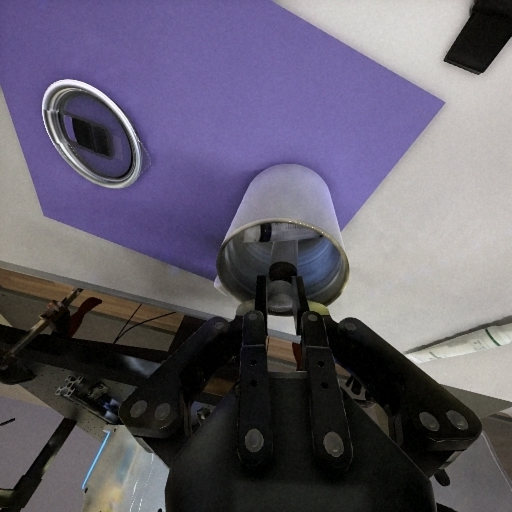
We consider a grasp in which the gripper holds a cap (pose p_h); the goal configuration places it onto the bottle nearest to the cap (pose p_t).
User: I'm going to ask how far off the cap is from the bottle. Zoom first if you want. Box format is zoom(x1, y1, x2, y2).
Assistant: zoom(240, 240, 340, 340)
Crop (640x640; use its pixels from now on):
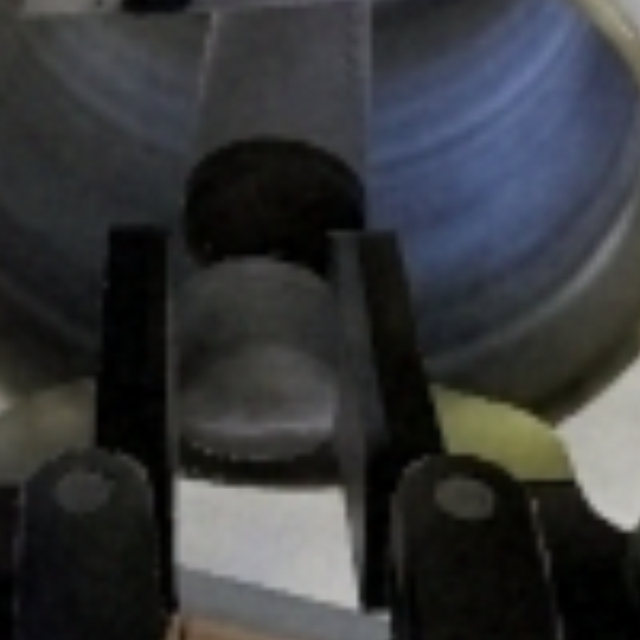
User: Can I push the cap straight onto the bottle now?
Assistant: No. Swing the cap's rear end 6° left, pivoting on its leading end. Shift the cap 0.0015 m right and 0.0008 m to the near side. Then push it straight on.
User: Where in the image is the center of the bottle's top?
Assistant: (267, 285)
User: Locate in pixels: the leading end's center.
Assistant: (253, 317)
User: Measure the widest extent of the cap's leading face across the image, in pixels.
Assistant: 177 px
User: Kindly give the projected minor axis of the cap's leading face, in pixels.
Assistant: 118 px
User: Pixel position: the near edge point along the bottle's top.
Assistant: (272, 238)
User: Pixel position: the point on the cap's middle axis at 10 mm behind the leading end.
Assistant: (256, 383)
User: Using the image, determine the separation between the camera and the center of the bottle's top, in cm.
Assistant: 17.5 cm
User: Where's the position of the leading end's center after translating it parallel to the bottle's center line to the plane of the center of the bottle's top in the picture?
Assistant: (255, 288)
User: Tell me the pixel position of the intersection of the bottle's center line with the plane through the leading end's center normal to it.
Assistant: (265, 315)
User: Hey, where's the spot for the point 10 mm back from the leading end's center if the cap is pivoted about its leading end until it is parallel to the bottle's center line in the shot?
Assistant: (247, 382)
